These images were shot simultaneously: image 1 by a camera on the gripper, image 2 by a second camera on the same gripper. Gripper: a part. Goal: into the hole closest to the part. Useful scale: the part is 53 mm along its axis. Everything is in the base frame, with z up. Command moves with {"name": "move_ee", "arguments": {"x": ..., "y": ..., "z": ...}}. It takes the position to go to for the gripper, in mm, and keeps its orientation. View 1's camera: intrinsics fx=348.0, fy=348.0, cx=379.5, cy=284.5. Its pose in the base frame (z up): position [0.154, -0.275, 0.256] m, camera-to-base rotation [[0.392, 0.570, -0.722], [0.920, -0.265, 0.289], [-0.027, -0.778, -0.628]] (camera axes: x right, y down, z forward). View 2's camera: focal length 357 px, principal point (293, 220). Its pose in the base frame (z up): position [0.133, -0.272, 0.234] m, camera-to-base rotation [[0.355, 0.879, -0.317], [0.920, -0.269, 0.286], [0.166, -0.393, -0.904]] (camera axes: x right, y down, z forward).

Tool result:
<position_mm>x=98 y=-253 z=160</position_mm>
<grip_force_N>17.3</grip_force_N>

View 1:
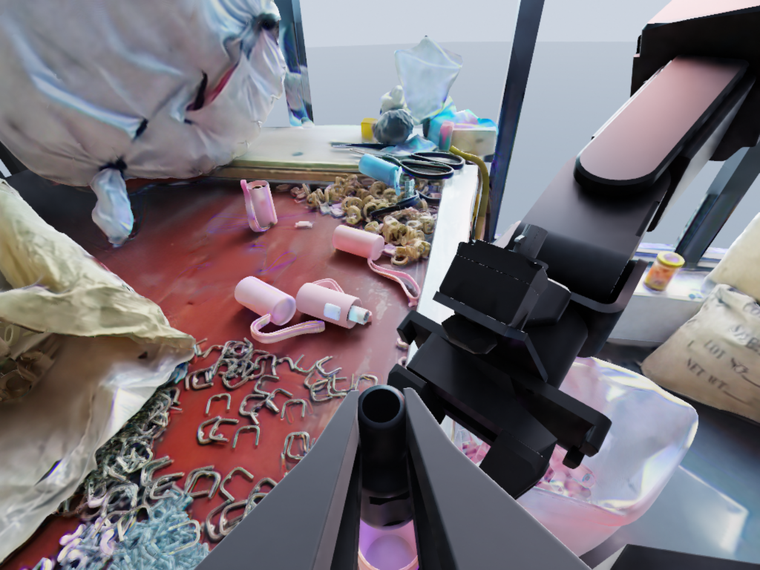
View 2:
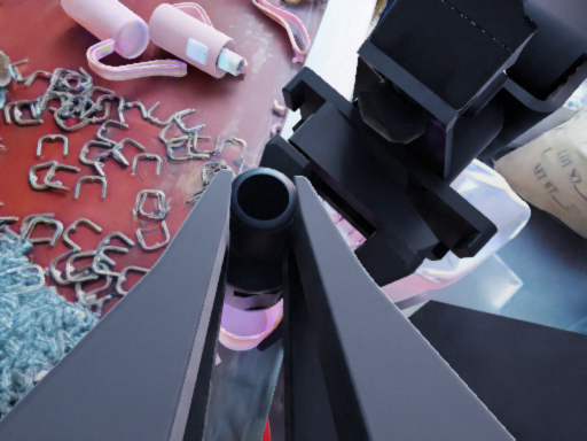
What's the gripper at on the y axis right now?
-253
